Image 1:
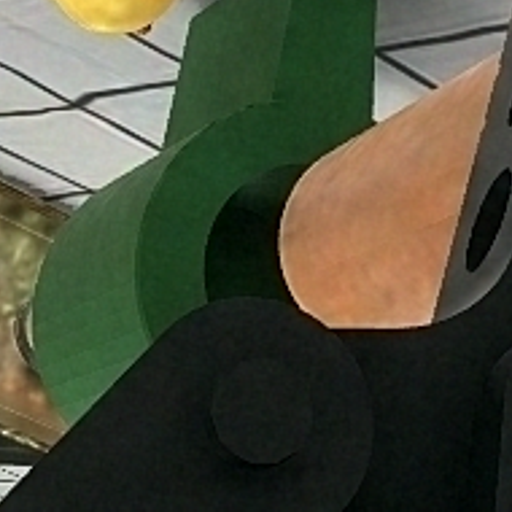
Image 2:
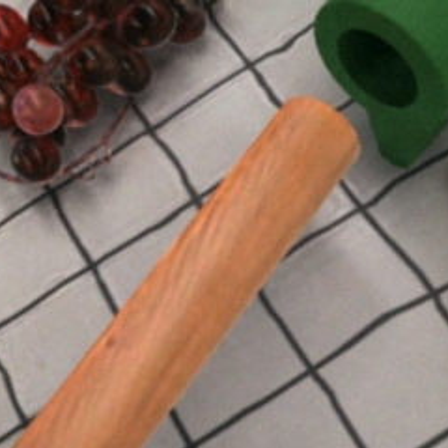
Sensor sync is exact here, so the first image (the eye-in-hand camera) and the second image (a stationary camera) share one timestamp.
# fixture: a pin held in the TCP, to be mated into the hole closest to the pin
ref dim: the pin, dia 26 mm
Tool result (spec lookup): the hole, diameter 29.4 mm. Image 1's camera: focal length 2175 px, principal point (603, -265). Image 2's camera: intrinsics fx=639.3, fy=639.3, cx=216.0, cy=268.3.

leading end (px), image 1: (376, 242)
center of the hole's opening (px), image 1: (306, 270)
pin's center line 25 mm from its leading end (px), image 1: (430, 220)
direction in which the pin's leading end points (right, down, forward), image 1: [-0.35, 0.31, 0.88]
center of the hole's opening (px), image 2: (376, 69)
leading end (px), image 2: (322, 128)
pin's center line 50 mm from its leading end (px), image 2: (221, 260)
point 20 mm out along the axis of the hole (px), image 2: (332, 117)
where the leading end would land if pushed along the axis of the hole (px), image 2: (376, 69)
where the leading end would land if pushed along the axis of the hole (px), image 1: (305, 270)
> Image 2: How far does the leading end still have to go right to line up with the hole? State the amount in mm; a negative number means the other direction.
0
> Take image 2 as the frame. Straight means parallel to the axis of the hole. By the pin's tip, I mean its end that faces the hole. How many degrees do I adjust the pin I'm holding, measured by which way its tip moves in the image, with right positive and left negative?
5°
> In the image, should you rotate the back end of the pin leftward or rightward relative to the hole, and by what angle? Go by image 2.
Leftward, 5°
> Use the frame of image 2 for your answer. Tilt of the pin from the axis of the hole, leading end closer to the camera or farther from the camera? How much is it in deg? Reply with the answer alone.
farther, 8°
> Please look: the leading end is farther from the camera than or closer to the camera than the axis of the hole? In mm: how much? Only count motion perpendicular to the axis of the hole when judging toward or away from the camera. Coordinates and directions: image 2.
0 mm
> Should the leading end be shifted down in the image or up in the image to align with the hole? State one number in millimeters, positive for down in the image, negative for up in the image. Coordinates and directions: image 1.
0
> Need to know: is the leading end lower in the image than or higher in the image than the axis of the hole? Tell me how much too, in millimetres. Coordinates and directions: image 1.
0 mm
